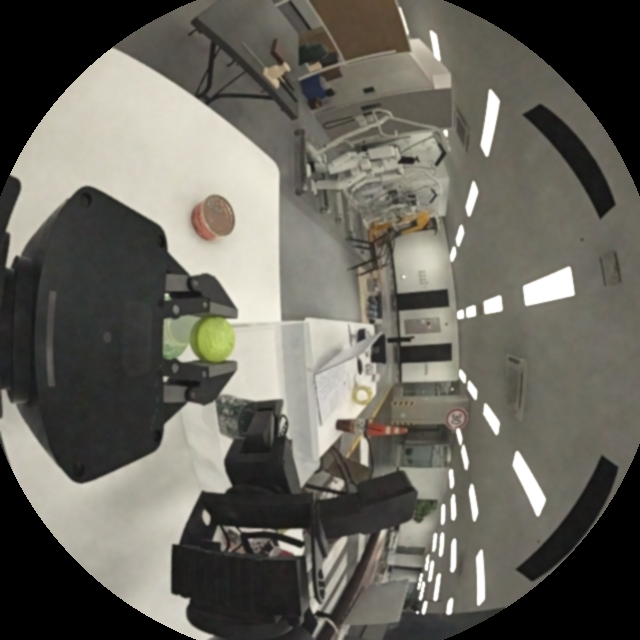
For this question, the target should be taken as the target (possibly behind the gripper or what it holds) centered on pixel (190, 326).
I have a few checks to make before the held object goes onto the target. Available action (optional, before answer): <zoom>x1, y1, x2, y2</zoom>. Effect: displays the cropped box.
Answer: <zoom>120, 280, 240, 400</zoom>
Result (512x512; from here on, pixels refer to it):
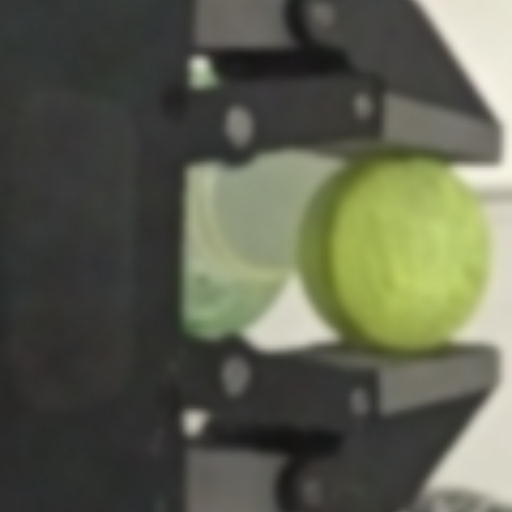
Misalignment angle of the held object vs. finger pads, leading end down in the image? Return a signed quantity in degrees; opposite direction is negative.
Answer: +1
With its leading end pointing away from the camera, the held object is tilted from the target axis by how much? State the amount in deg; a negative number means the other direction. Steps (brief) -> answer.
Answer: If it were straight, the held object would be seen about 39° from end-on
It's seen about 26° from end-on
Its rear end leans 39 - 26 = 13° closer to the camera, so its leading end points farther from the camera
=> +13
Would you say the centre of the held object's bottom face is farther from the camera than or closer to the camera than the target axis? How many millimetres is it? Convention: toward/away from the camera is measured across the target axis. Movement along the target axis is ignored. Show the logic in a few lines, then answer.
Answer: Leading end at (382, 252), target at (299, 197)
Gap along the axis ≈ 26.7 mm
Pushed straight on, it lands at (291, 255)
Its miss has a component of 11.7 px closer to the camera
Scale that way ≈ 4.46 px/mm
Offset = 11.7 / 4.46 = 2.6 mm
=> 2.6 mm closer
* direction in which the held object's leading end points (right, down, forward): [-0.80, 0.06, 0.60]
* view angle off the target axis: 34°
